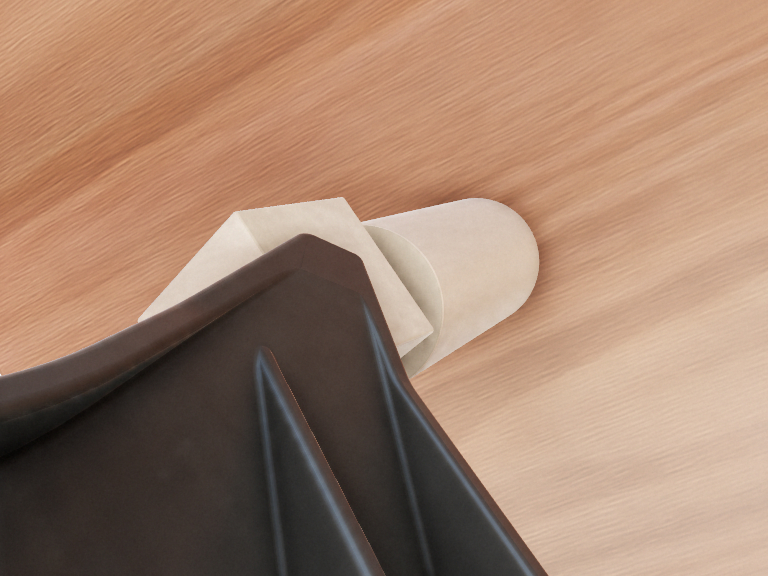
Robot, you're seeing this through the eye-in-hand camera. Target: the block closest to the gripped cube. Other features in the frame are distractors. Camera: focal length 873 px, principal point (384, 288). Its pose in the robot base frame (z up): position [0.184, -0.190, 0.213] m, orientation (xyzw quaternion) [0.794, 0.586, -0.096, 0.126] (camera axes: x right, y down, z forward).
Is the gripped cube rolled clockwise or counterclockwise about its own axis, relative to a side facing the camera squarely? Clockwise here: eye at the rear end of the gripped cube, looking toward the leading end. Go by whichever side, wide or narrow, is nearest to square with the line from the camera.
counterclockwise
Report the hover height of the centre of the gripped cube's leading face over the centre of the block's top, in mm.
5.1
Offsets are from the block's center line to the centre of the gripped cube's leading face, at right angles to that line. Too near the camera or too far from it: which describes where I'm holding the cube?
Too far from it.
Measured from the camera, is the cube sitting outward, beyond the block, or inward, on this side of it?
Outward
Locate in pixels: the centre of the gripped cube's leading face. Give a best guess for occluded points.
(336, 309)
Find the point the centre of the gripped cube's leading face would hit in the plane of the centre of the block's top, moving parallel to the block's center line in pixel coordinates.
(345, 306)
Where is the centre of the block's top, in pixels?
(360, 309)
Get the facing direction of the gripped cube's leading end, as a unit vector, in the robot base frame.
[-0.01, 0.27, -0.96]
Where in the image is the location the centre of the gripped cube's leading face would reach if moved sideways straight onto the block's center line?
(351, 312)
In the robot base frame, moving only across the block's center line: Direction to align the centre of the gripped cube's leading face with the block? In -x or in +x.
+x
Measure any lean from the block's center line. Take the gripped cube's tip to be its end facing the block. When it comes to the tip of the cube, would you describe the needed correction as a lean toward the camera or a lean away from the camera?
Away
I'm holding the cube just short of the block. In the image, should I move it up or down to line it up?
down
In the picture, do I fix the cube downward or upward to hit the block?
Fix it downward in the picture.
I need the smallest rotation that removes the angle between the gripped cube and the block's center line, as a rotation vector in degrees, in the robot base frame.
[-16, -1, 0]
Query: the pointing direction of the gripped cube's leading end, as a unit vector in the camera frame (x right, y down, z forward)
[0.53, -0.17, 0.83]
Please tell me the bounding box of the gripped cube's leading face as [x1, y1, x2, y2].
[248, 195, 437, 416]
